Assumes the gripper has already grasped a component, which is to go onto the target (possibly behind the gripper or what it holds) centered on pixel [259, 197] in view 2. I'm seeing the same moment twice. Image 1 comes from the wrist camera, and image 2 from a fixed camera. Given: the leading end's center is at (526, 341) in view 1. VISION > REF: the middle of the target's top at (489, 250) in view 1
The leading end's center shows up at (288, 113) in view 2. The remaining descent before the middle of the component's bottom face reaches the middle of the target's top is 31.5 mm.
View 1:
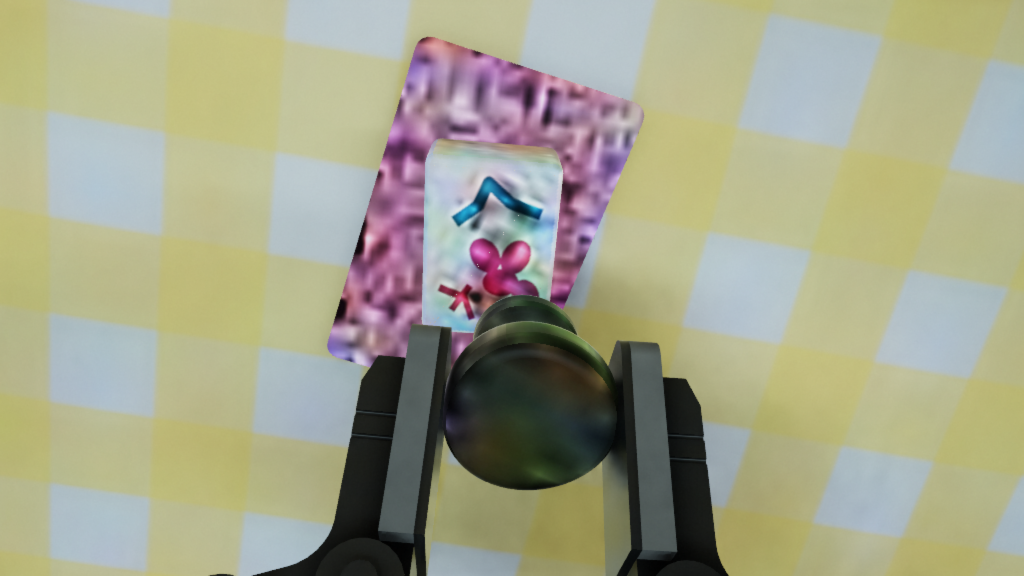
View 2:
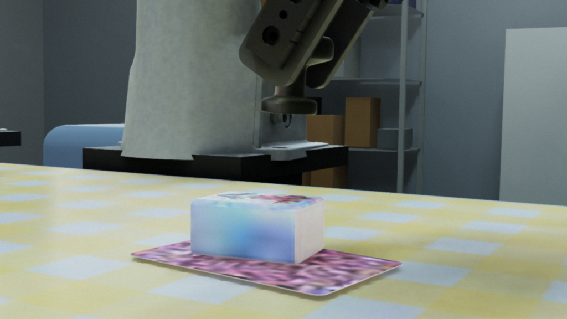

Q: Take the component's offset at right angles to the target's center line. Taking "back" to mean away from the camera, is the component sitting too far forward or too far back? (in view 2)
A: too far back

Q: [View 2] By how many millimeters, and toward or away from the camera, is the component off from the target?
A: 4.3 mm away from the camera.

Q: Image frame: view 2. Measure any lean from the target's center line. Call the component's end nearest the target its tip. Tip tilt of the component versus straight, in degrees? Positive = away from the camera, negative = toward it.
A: +2°

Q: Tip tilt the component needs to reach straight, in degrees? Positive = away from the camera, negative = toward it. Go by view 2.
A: -2°
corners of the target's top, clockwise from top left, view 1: (425, 154), (563, 163), (547, 339), (420, 332)
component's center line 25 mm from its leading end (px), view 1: (527, 409)
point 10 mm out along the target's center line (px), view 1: (489, 264)
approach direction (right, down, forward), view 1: [-0.01, -0.35, 0.94]
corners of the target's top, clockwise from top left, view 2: (188, 199), (226, 190), (326, 196), (298, 207)
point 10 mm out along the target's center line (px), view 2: (259, 171)
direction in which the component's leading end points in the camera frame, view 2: [-0.06, 0.99, 0.11]
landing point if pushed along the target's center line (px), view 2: (287, 196)
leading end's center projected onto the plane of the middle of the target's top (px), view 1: (521, 285)

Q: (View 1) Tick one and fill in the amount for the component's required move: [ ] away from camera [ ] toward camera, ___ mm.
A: Toward camera, 8.7 mm

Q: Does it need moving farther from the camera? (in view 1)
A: No.
